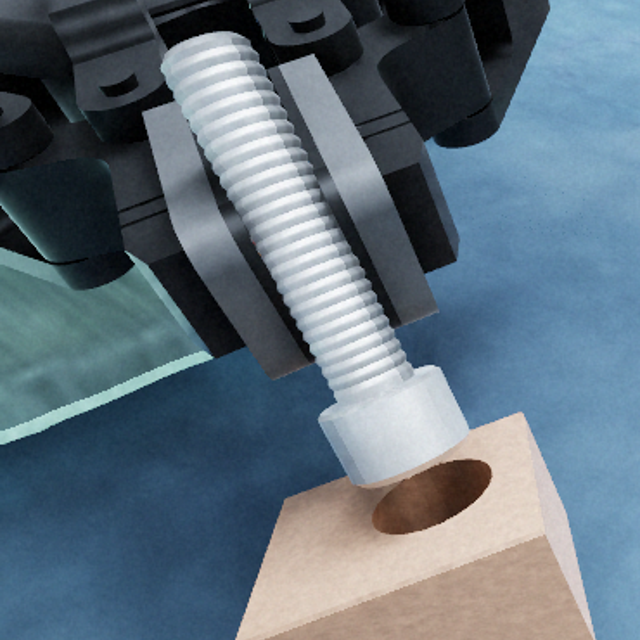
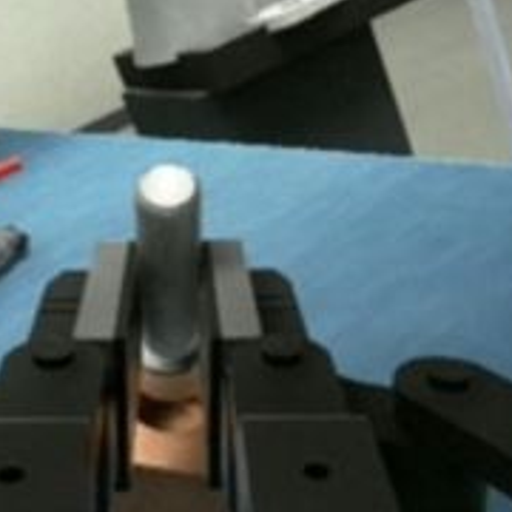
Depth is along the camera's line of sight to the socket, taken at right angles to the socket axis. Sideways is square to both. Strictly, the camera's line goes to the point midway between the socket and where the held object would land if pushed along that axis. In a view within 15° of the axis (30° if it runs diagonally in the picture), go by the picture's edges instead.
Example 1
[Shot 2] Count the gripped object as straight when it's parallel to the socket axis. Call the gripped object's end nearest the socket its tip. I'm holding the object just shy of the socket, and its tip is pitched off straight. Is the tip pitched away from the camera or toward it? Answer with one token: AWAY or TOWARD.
AWAY

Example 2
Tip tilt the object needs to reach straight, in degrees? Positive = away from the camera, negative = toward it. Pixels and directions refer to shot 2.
-12°

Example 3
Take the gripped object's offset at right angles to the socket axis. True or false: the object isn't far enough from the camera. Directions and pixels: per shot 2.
False

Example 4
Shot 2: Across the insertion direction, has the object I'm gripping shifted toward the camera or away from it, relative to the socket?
It has shifted away from the camera.
